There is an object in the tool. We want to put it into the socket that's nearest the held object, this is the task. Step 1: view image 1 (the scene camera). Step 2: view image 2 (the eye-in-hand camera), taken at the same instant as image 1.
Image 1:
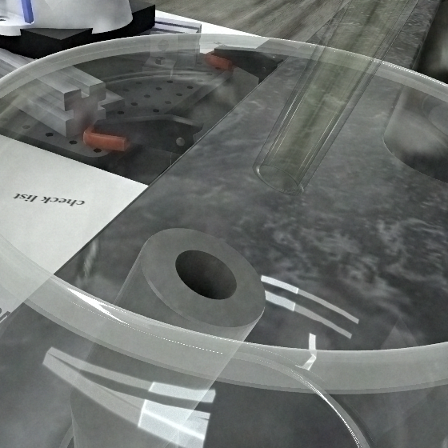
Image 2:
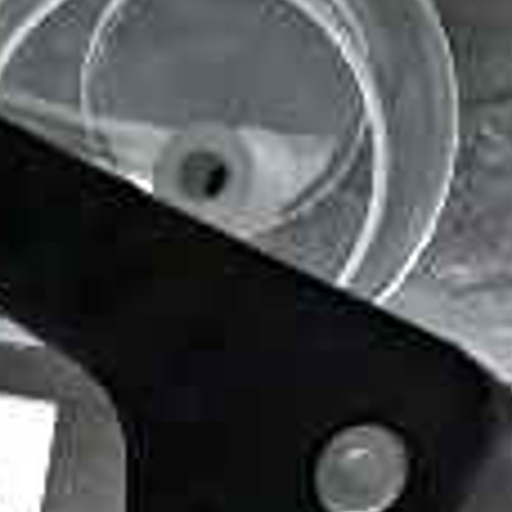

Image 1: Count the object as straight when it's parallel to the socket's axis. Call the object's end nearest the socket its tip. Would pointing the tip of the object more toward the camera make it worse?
Yes

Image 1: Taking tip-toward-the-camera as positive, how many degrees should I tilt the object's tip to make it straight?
-2 degrees

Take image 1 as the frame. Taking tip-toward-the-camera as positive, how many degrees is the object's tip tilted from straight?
2 degrees

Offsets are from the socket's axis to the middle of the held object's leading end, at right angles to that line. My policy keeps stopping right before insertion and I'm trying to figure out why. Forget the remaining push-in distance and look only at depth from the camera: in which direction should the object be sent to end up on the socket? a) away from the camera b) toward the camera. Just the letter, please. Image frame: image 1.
b

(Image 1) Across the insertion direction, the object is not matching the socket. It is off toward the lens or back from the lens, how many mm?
Back from the lens, 9 mm.

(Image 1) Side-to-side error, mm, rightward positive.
2 mm

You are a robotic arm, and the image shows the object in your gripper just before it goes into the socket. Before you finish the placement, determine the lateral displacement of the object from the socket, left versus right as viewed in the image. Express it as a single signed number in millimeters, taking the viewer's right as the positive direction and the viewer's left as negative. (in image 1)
+2 mm

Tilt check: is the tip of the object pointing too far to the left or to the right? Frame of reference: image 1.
right
